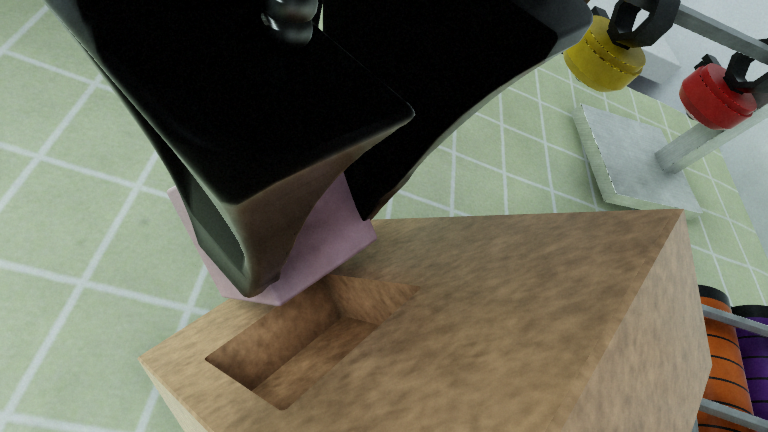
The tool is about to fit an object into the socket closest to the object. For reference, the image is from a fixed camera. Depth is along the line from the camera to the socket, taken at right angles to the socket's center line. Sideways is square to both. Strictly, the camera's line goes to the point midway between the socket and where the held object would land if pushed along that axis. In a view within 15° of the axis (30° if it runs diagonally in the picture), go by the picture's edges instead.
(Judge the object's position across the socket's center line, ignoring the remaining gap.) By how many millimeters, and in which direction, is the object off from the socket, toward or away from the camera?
24.2 mm away from the camera
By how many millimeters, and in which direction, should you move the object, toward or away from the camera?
24.2 mm toward the camera
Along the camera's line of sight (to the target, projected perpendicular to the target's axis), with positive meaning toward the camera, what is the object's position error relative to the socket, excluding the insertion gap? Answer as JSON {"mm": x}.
{"mm": -24.2}
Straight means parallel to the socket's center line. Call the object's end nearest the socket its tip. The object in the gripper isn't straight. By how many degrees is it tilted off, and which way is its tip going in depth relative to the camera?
3°, tip toward the camera
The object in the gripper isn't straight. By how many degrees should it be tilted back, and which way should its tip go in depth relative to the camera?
3°, tip away from the camera
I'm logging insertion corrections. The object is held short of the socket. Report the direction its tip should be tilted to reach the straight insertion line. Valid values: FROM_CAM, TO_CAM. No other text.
FROM_CAM
